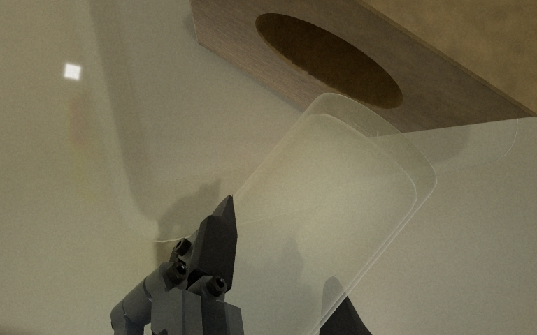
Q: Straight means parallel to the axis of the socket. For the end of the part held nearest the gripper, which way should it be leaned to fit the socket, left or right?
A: right

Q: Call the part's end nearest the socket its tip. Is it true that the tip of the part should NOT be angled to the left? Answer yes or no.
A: no

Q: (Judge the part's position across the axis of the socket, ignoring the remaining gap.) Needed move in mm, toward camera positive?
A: 15 mm

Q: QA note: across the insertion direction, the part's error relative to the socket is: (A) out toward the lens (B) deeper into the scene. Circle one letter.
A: B

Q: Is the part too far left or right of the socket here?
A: right
